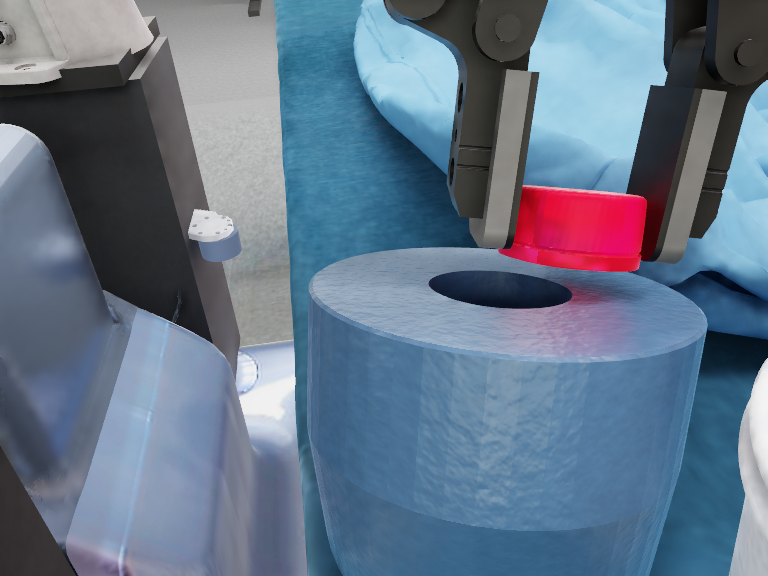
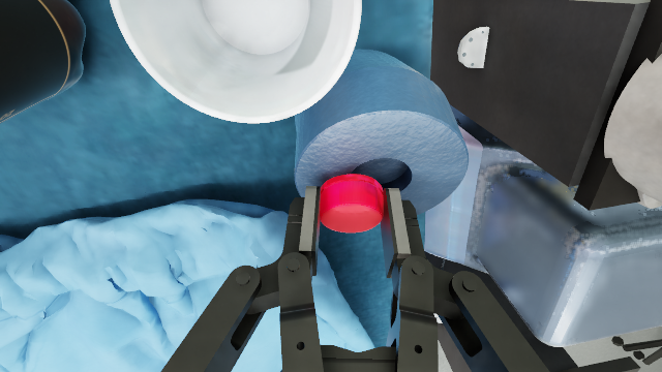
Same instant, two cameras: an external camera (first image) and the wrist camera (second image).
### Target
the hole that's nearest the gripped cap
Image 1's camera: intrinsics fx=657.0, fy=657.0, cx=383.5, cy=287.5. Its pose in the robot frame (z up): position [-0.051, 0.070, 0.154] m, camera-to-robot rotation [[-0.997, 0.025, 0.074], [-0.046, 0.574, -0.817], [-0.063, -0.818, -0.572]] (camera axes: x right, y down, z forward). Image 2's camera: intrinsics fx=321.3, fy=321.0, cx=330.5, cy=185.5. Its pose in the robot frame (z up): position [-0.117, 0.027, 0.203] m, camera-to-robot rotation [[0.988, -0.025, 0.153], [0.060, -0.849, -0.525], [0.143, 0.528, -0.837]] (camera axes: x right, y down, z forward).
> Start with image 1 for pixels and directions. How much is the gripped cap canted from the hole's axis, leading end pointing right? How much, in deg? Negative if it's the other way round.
-2
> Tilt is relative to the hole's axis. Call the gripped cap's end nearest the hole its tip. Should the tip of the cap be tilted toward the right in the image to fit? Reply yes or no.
yes
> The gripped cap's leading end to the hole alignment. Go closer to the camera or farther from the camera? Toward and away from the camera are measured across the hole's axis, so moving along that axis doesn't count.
Closer
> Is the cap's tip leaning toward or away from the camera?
It's leaning toward the camera.
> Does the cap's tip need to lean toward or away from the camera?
It needs to lean away from the camera.
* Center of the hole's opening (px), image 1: [499, 287]
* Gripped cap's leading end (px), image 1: [566, 260]
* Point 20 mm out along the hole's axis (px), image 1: [507, 201]
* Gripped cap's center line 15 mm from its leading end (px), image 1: [576, 195]
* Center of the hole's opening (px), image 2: [379, 179]
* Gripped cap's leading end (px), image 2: [351, 191]
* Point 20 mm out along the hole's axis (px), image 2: [385, 211]
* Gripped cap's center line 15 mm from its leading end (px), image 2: [351, 218]
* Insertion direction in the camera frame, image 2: [-0.03, -0.78, 0.63]
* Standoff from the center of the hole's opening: 6.9 mm
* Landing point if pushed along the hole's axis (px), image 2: [350, 181]
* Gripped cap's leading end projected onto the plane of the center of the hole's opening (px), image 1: [563, 288]
